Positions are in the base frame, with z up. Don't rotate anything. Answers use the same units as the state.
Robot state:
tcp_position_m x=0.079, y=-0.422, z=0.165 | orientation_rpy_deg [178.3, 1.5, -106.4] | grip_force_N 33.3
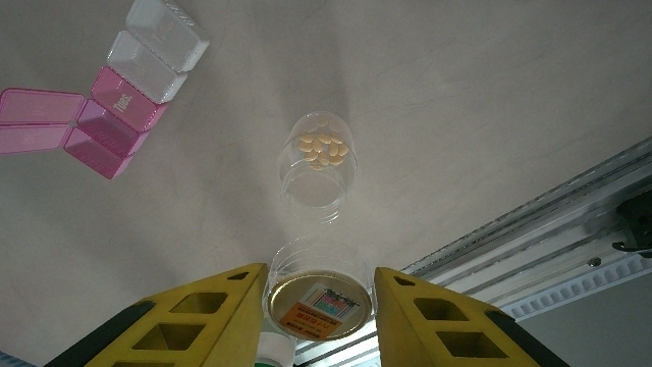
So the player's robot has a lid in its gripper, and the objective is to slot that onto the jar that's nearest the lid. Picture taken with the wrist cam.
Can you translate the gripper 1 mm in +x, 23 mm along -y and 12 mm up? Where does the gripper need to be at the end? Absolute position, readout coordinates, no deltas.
x=0.080, y=-0.445, z=0.177

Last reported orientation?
[178.3, 1.5, -106.4]
